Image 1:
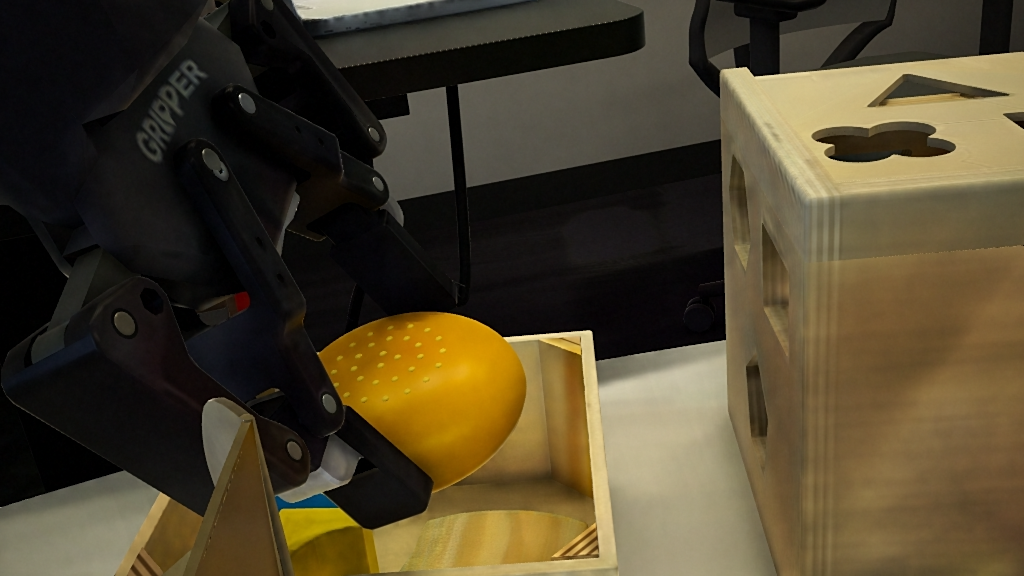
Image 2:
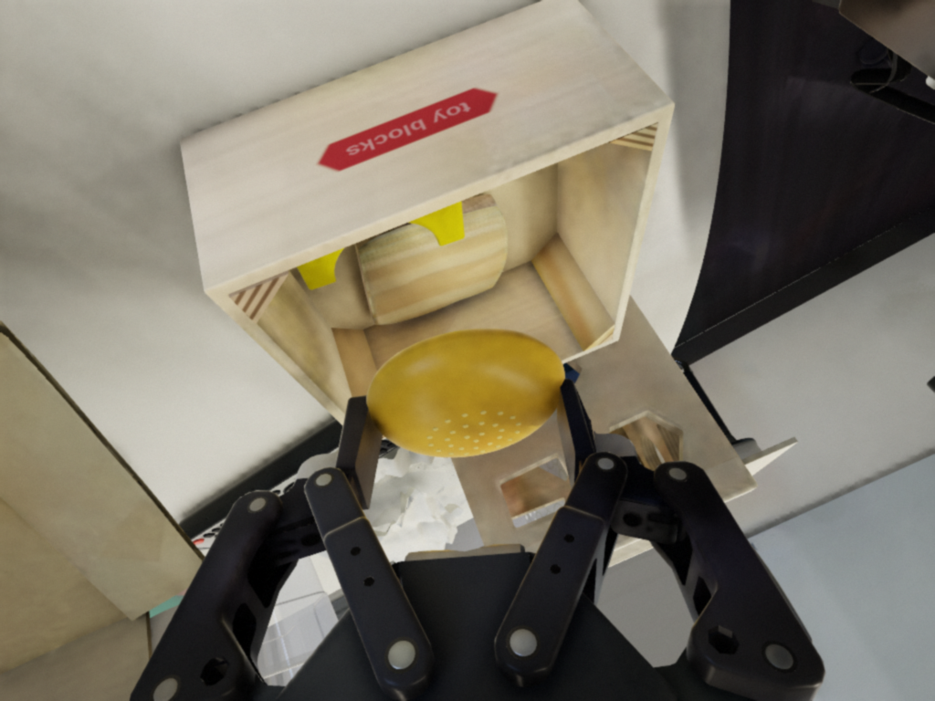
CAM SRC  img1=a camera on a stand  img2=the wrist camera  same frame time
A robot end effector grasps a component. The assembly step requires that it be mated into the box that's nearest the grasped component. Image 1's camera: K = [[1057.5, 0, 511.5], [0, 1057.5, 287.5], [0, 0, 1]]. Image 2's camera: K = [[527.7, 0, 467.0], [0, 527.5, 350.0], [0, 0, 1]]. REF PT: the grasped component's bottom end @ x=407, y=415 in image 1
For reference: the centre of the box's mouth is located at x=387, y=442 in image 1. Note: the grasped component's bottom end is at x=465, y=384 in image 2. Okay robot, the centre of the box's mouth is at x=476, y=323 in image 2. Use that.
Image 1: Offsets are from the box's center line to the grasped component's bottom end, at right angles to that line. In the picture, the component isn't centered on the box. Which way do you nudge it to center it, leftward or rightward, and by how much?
Leftward, 7.1 mm

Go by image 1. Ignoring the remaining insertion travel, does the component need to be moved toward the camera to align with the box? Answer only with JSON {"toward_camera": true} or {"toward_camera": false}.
{"toward_camera": false}

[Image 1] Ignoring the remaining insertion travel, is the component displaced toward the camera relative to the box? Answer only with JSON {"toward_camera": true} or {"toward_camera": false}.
{"toward_camera": true}

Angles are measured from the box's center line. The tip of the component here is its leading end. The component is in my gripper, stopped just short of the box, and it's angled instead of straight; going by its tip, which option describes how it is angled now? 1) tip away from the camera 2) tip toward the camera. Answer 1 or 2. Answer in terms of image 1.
1

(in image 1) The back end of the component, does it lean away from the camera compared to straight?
No

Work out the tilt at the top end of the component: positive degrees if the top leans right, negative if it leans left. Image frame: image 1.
-8°

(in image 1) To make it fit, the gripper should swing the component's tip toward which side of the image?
Left
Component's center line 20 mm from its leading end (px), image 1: x=388, y=362
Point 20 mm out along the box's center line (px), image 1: x=377, y=385
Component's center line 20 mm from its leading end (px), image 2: x=474, y=433
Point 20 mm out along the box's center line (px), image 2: x=497, y=368
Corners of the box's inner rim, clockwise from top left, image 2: x=225, y=294, x=659, y=121, x=612, y=339, x=370, y=441
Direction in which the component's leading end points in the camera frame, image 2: [-0.16, -0.81, 0.56]
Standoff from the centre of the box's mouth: 16.2 mm
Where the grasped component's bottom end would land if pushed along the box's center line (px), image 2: x=450, y=348
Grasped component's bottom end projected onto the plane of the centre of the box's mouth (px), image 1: x=415, y=462

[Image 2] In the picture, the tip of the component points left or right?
right

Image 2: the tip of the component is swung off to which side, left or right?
right

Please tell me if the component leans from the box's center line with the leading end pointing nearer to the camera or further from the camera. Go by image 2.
Further

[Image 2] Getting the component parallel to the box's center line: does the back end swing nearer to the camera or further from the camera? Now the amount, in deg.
Further, 6°

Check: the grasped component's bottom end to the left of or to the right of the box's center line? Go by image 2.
Left

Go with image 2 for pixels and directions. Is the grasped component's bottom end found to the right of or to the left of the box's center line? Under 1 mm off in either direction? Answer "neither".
Left
